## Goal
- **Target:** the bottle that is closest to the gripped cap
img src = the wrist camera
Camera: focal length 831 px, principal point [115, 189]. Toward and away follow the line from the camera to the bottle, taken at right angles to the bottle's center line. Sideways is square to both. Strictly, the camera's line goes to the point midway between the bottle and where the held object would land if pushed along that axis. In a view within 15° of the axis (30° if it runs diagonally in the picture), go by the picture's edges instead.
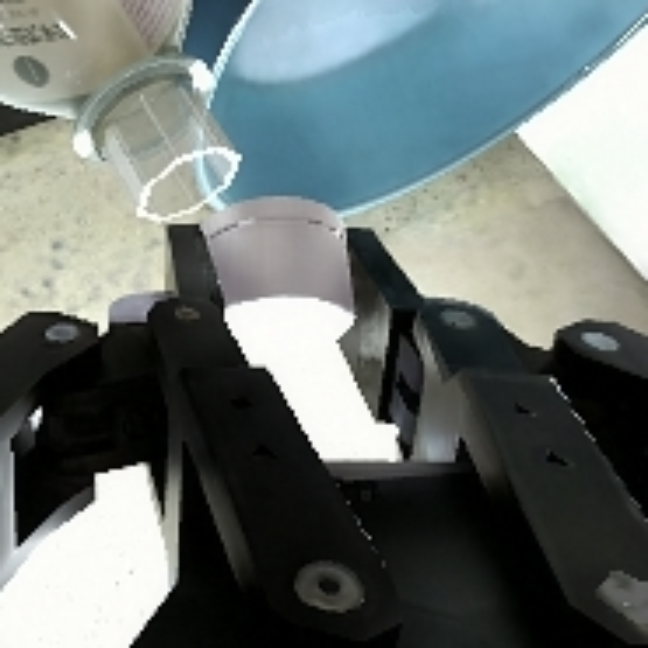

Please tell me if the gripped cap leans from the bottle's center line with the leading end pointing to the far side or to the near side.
Far side

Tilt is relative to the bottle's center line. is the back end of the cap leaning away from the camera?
no

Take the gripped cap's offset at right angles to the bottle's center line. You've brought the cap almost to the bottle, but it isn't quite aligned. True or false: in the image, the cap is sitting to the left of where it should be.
False

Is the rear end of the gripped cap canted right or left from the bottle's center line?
Left

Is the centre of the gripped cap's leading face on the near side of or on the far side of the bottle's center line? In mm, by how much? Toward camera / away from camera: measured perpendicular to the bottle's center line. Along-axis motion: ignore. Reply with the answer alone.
6.6 mm to the far side

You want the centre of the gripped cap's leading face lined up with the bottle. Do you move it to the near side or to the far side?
Near side

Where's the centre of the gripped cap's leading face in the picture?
[269, 234]

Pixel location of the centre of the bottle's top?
[188, 185]

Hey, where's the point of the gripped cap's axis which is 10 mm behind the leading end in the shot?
[273, 279]

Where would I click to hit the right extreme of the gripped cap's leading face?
[342, 220]

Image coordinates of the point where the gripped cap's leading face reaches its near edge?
[254, 197]

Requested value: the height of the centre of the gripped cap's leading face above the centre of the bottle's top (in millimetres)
15.5

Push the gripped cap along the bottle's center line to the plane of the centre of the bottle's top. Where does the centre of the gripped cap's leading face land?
[230, 175]

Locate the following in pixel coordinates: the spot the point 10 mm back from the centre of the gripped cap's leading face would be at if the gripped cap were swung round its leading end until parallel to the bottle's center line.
[295, 275]
